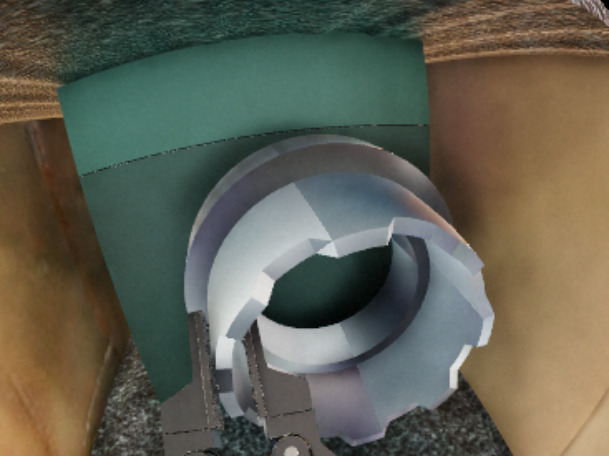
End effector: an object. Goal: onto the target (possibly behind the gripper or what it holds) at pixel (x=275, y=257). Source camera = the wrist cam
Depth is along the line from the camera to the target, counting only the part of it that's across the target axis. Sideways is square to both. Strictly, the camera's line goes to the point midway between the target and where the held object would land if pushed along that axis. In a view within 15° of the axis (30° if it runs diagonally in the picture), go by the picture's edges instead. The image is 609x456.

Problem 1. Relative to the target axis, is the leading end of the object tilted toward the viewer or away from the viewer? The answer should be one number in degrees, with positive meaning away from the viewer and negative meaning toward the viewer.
-5
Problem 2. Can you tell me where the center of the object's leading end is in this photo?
(319, 266)
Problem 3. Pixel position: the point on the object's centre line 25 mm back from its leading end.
(335, 297)
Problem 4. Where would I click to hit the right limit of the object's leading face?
(430, 217)
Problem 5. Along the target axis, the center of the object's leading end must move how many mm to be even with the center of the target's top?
17 mm
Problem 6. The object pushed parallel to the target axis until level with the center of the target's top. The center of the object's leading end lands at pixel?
(311, 252)
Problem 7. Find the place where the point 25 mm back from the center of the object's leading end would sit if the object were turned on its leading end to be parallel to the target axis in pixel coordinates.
(335, 293)
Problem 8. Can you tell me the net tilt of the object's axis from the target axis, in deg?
5
